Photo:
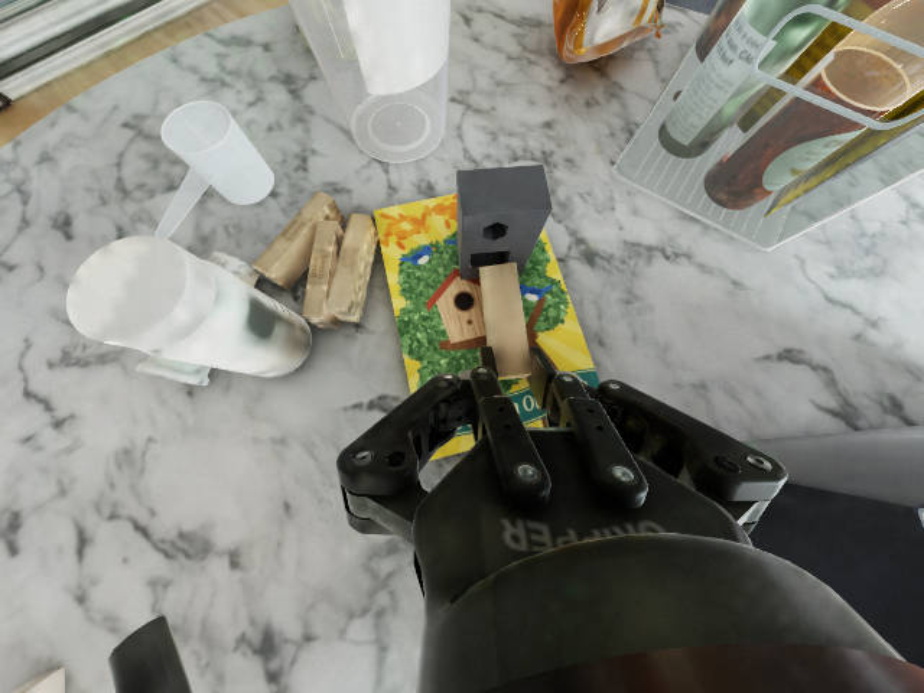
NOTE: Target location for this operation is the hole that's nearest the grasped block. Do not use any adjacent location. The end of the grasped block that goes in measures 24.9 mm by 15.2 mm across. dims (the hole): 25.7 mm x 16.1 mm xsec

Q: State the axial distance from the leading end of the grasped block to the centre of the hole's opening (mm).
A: 4.3

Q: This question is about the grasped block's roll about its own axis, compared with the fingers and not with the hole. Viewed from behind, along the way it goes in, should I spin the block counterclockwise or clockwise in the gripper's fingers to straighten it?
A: clockwise

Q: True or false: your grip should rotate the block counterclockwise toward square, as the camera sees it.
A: False

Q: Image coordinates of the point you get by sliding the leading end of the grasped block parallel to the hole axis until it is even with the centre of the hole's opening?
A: (496, 264)

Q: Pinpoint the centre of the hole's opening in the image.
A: (489, 259)

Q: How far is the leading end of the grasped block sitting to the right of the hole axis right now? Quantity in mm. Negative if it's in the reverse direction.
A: 4.0

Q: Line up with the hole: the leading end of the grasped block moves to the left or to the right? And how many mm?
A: 4.0 mm left

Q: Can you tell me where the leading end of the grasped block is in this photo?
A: (497, 270)

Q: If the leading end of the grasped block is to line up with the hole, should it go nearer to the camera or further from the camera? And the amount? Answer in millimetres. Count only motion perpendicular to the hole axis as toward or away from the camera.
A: 8.5 mm nearer

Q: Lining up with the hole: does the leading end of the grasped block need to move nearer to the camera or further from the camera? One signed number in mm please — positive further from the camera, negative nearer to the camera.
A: -8.5

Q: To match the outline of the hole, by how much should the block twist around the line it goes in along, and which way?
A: Clockwise, 8°.

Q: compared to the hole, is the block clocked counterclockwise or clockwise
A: counterclockwise

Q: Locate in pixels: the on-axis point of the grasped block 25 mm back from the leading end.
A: (501, 303)

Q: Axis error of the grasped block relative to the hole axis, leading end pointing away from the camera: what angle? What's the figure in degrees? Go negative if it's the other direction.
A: 1

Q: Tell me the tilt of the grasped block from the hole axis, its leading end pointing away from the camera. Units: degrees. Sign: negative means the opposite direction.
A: 1

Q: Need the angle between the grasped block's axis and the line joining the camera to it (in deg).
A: 61

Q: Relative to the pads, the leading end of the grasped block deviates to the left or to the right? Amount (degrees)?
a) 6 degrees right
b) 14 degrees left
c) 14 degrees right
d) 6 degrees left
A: d

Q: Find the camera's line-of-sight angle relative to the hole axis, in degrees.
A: 60

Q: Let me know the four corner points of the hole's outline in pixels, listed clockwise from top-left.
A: (470, 253), (510, 250), (506, 263), (469, 267)
